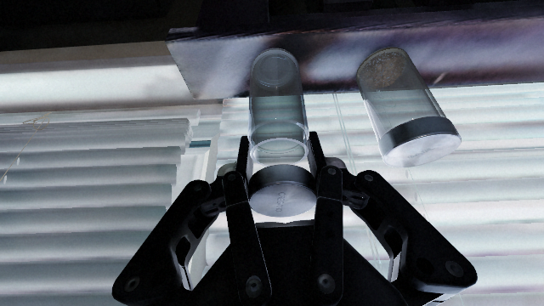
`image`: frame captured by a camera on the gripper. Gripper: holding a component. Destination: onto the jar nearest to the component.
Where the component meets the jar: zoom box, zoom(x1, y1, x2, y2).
zoom(220, 130, 340, 250)
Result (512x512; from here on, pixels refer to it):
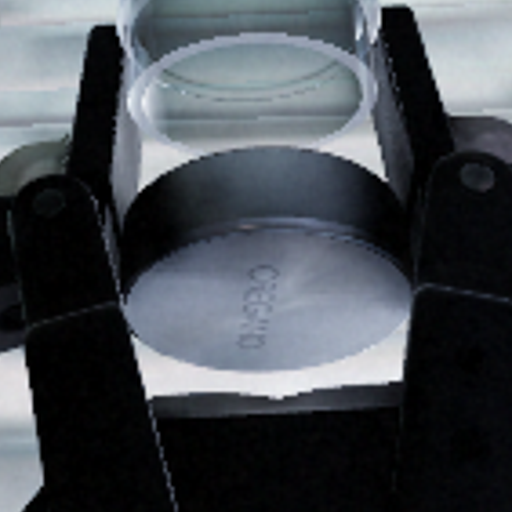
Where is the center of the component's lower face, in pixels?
(263, 232)
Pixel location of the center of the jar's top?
(252, 105)
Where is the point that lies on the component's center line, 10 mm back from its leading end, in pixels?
(266, 289)
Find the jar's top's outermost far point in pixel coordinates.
(255, 161)
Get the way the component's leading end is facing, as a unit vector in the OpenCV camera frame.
[-0.02, -0.74, 0.67]
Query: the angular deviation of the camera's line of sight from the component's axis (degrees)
56.9
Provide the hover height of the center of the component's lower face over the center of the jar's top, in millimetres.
16
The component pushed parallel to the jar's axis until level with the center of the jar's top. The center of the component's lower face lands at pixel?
(258, 143)
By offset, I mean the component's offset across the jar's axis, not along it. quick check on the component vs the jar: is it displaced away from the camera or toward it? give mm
away from the camera, 13 mm
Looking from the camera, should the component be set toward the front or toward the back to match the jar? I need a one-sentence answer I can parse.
It should be set toward the front.
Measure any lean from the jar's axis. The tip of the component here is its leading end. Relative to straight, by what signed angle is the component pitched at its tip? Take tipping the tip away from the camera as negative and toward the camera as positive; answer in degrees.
-11.1°
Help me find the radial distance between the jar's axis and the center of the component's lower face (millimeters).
13
